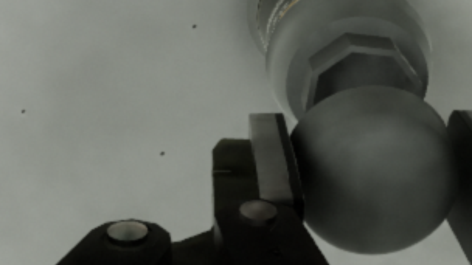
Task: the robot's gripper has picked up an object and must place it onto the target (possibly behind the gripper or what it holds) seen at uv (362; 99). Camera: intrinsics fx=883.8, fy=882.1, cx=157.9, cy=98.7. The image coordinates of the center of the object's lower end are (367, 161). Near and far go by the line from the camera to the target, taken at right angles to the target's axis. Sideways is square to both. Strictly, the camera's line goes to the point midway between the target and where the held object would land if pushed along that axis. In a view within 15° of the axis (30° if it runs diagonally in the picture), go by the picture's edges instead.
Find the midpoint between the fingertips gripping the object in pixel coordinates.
(361, 161)
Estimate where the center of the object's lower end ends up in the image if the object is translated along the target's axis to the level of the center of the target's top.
(347, 106)
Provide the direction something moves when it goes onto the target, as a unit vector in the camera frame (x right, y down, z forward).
[0.05, -0.39, 0.92]
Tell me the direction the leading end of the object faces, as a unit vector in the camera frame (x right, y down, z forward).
[0.03, -0.42, 0.91]
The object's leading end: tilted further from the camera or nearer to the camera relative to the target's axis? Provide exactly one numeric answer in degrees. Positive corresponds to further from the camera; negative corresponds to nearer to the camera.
-2
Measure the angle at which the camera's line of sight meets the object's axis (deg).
31 degrees
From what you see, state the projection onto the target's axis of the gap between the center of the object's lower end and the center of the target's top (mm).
25.7 mm
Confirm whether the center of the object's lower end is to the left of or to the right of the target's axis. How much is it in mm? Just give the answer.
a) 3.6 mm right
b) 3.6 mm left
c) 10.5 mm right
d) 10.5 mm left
b
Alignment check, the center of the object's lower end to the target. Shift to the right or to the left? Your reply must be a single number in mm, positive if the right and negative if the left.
3.6
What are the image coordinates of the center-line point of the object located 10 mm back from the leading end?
(377, 189)
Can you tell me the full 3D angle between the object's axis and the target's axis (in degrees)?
2 degrees
